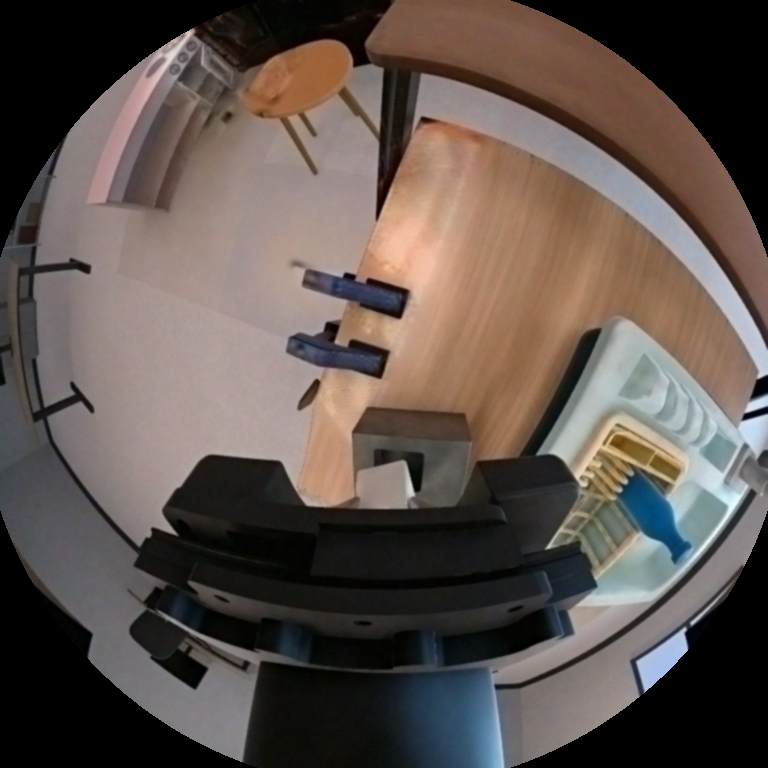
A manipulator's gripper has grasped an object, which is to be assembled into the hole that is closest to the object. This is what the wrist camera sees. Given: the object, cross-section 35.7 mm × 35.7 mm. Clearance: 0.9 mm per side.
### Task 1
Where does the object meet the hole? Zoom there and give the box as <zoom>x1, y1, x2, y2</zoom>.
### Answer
<zoom>320, 440, 450, 570</zoom>
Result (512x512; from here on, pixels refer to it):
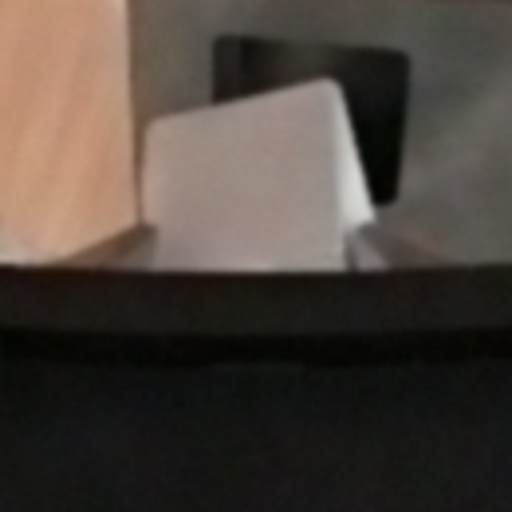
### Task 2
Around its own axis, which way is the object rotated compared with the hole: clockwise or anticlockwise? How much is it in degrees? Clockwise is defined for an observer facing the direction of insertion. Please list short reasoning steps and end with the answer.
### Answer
Across its leading end, its midline runs from (170, 205) to (359, 161)
Matched to the hole, that would run from (166, 180) to (361, 185)
So it's rolled about 17° anticlockwise
Answer: anticlockwise, 17°
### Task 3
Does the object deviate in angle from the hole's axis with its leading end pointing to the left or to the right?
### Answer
left
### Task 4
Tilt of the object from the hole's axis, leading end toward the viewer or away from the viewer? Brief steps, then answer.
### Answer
If it were straight, the object would be seen about 39° from end-on
It's seen about 26° from end-on
Its rear end leans 39 - 26 = 13° toward the viewer, so its leading end points away from the viewer
Answer: away
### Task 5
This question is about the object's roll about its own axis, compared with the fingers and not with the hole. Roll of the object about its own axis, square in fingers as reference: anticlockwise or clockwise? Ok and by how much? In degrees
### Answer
anticlockwise, 14°
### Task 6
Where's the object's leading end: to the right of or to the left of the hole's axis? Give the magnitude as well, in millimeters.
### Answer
left, 5.3 mm
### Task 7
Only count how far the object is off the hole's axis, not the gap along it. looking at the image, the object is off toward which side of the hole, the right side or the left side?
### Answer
the left side
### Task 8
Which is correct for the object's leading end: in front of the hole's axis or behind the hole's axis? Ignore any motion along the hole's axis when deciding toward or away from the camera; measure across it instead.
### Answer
behind
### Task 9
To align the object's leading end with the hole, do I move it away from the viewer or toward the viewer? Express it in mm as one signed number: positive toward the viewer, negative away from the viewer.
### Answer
3.9
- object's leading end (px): (264, 184)
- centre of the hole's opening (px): (308, 124)
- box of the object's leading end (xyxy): [143, 73, 380, 284]
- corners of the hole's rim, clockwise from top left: (212, 33), (412, 50), (396, 207), (213, 188)
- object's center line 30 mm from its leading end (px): (265, 264)
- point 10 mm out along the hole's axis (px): (301, 154)
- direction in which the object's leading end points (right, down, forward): [0.00, -0.08, 1.00]
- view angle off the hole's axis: 35°
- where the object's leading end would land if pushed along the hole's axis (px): (277, 134)
